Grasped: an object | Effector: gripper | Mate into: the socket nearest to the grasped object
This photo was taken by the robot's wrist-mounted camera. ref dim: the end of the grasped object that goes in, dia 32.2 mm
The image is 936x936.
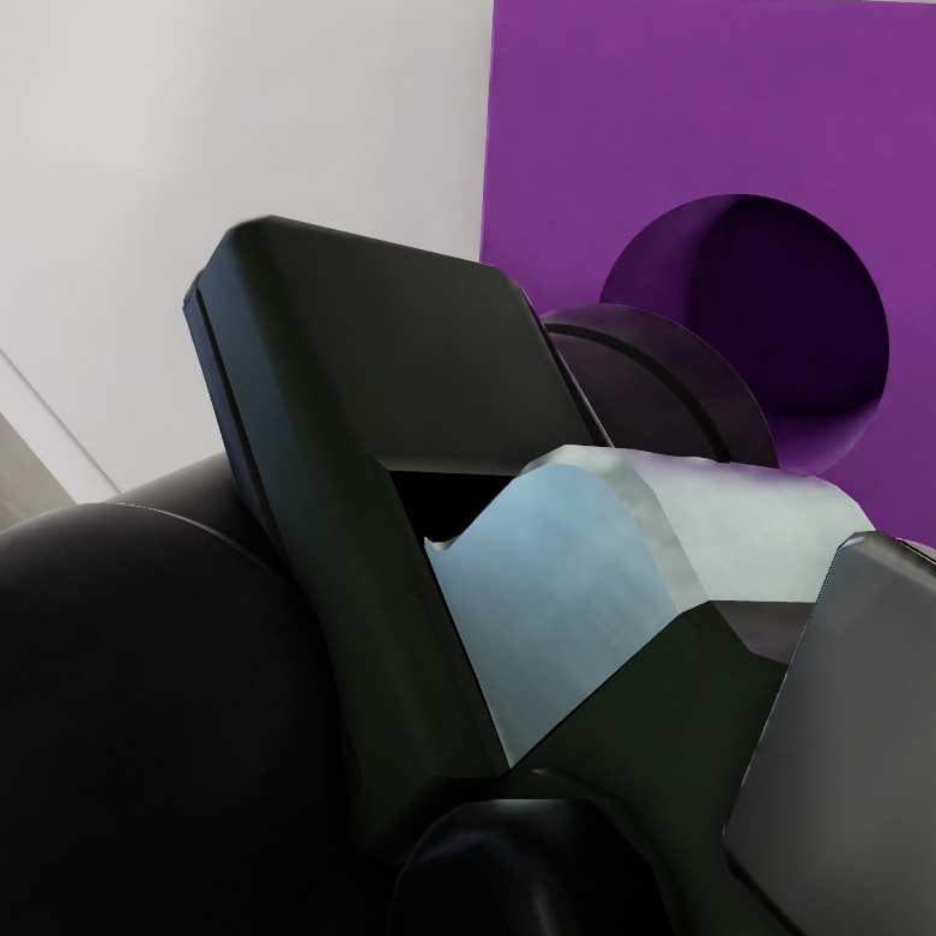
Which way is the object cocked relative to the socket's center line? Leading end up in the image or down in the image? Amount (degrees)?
up, 2 degrees
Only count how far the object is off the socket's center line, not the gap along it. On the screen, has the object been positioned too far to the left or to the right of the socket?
It has been positioned too far to the left.
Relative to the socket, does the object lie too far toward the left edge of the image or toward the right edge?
It lies too far toward the left edge.
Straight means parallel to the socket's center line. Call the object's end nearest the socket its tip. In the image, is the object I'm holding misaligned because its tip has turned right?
Yes
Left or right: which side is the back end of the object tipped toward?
Left
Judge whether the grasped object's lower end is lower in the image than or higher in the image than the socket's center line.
lower
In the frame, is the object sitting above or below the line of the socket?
Below
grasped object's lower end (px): (620, 470)
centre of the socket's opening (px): (734, 347)
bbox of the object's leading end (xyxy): [472, 302, 785, 630]
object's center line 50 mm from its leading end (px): (267, 731)
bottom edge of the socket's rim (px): (730, 492)
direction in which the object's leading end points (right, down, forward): [0.44, -0.23, 0.87]
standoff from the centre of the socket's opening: 25.2 mm
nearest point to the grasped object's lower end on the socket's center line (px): (663, 395)
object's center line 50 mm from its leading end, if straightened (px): (311, 709)
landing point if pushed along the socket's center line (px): (697, 410)
